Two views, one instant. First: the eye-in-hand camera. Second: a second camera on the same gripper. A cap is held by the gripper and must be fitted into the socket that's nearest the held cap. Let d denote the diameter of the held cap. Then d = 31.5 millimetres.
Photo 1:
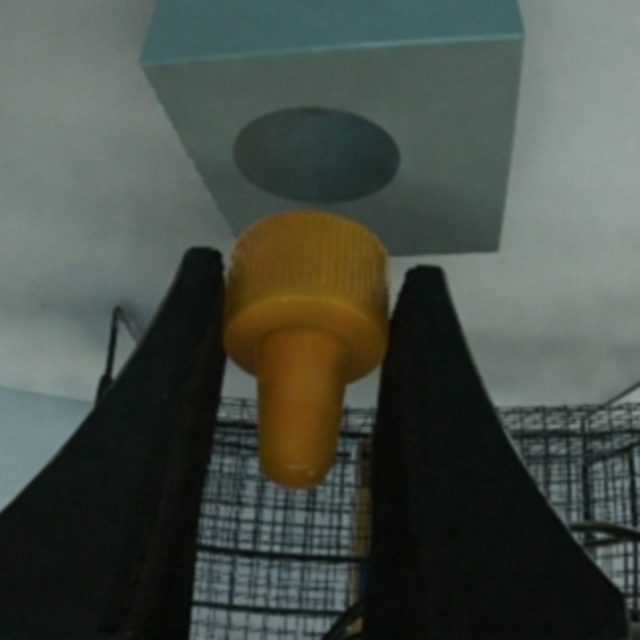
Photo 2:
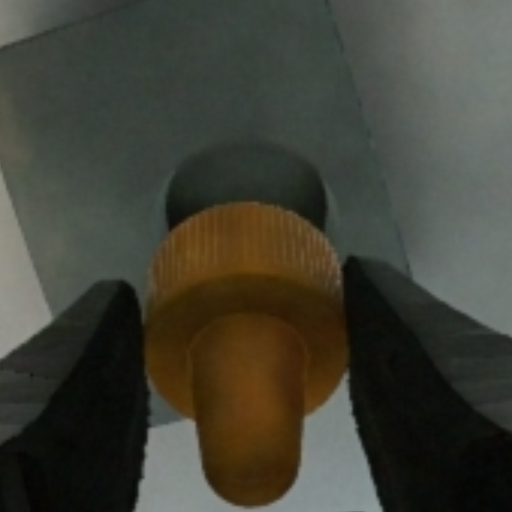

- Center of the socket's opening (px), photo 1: [316, 160]
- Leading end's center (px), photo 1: [309, 266]
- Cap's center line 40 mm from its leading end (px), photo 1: [296, 452]
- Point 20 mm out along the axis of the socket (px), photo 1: [310, 240]
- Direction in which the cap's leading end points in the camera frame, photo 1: [0.05, -0.62, 0.78]
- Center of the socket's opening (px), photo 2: [245, 233]
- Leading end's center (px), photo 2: [244, 287]
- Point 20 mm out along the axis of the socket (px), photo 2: [244, 256]
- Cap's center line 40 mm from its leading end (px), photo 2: [250, 457]
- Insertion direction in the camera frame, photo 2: [0.03, -0.04, 1.00]
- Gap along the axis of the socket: 27.7 mm
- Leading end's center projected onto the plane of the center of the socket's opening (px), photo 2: [246, 250]
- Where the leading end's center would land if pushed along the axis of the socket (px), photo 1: [317, 151]

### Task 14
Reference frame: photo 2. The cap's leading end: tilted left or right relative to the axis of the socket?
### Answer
Left

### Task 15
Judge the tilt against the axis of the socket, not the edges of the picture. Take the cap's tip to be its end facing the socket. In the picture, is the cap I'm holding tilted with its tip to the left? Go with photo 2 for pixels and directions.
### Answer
Yes

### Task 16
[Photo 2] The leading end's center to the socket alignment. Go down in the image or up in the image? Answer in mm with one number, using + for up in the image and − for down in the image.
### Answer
3.5

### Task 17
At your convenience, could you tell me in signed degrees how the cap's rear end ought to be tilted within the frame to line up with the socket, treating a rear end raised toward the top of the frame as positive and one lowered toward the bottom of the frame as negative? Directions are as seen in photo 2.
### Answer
+16°
